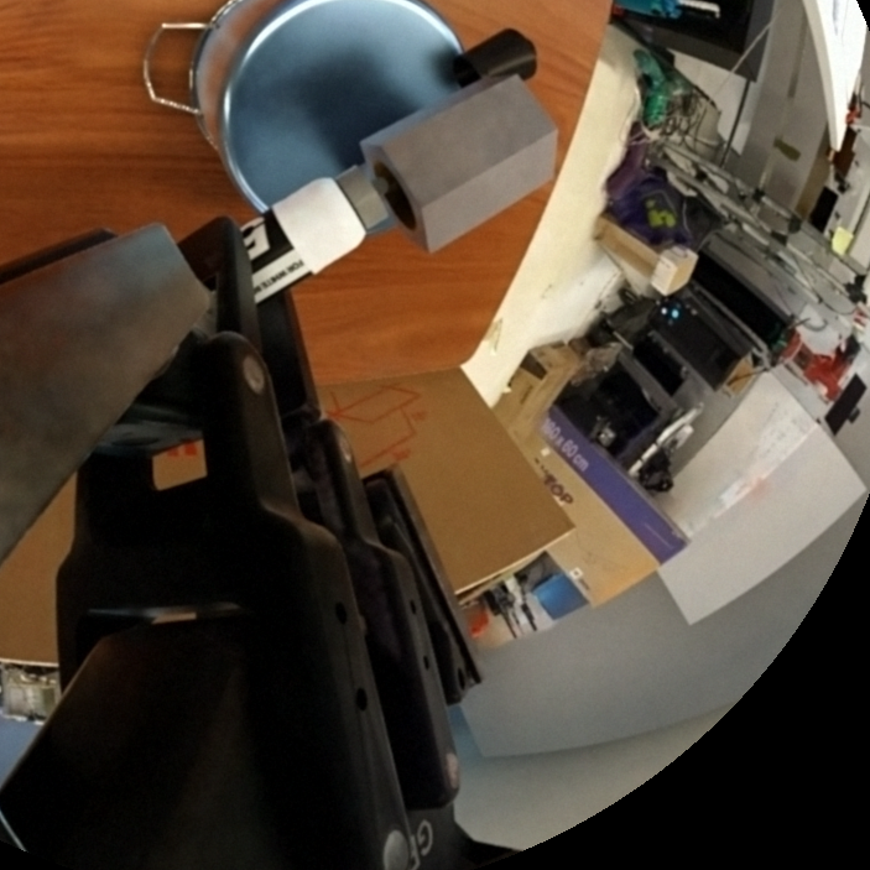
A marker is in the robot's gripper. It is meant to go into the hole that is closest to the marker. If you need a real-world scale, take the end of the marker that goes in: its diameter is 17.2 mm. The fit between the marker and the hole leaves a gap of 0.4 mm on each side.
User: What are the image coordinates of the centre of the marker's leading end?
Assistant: (387, 181)

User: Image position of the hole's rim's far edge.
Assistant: (386, 199)

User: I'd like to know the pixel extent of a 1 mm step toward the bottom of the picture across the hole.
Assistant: 4.5

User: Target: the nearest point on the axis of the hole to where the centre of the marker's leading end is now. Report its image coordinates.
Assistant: (390, 197)

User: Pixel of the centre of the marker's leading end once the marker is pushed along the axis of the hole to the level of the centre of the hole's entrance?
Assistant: (390, 179)

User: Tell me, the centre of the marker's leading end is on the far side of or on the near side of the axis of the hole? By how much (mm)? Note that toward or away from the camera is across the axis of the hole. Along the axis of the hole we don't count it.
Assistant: 4 mm to the near side

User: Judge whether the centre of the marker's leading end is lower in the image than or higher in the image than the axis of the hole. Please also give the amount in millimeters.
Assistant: 4 mm higher

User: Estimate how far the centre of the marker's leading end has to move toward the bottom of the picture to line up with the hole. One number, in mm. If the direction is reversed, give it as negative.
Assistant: 4

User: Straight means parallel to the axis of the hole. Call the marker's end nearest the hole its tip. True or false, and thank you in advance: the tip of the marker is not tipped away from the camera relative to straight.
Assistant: True

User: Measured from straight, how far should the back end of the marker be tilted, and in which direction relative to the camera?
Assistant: 6°, toward the camera
